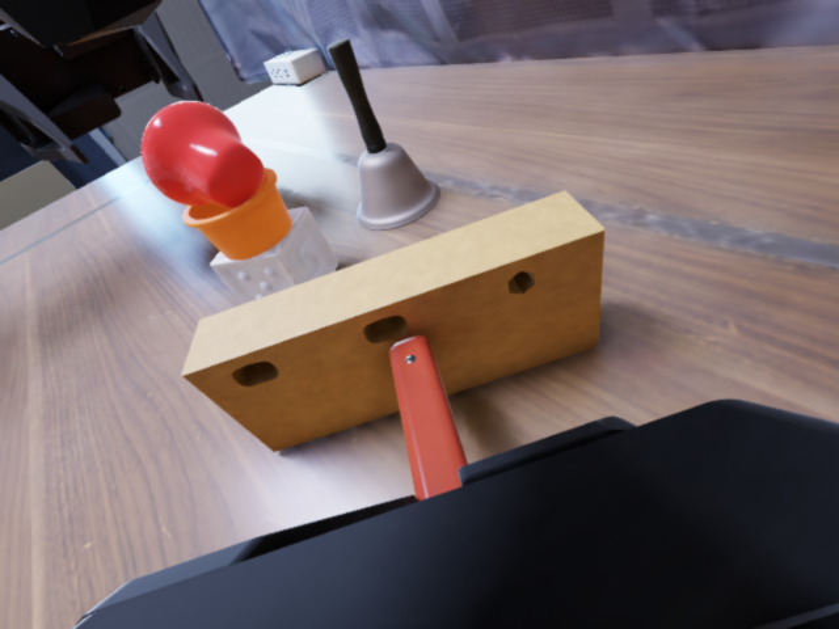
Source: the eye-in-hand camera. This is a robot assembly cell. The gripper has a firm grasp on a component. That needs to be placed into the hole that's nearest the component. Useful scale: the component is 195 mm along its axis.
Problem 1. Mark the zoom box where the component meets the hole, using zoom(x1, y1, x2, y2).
zoom(320, 280, 510, 470)
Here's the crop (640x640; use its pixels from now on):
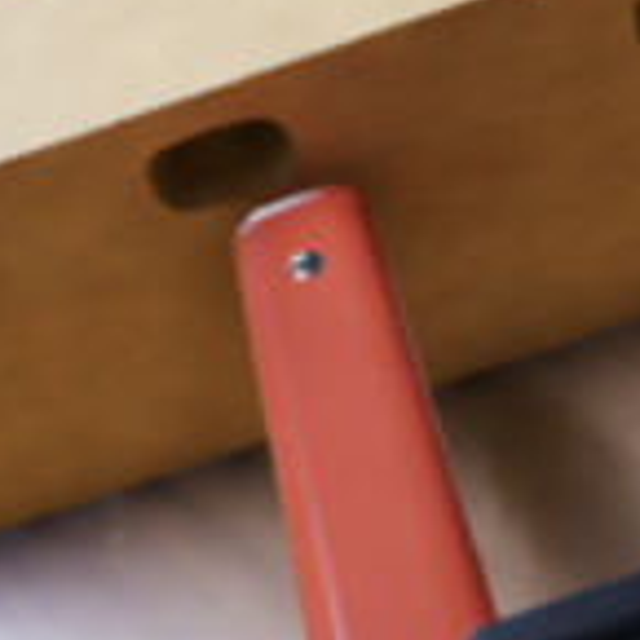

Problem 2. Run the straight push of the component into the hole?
No. Tilt the component's back end 4 deg away from the viewer, pivoting on its leading end. Move the component 8.0 mm to the left and 8.5 mm toward the viewer. Then guide it straight in.

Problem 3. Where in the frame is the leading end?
(300, 215)

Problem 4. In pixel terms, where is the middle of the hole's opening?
(221, 165)

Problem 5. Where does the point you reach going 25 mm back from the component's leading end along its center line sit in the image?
(338, 369)

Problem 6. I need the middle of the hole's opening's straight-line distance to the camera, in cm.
15.8 cm

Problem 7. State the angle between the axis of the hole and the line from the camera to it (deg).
44 deg

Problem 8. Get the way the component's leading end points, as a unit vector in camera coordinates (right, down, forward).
[-0.19, -0.61, 0.77]

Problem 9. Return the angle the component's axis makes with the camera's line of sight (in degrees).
43 deg

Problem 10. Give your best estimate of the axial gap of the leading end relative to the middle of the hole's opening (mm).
2.6 mm

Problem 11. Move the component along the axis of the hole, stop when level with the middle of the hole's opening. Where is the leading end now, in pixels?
(296, 200)

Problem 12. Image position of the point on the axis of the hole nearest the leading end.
(224, 180)
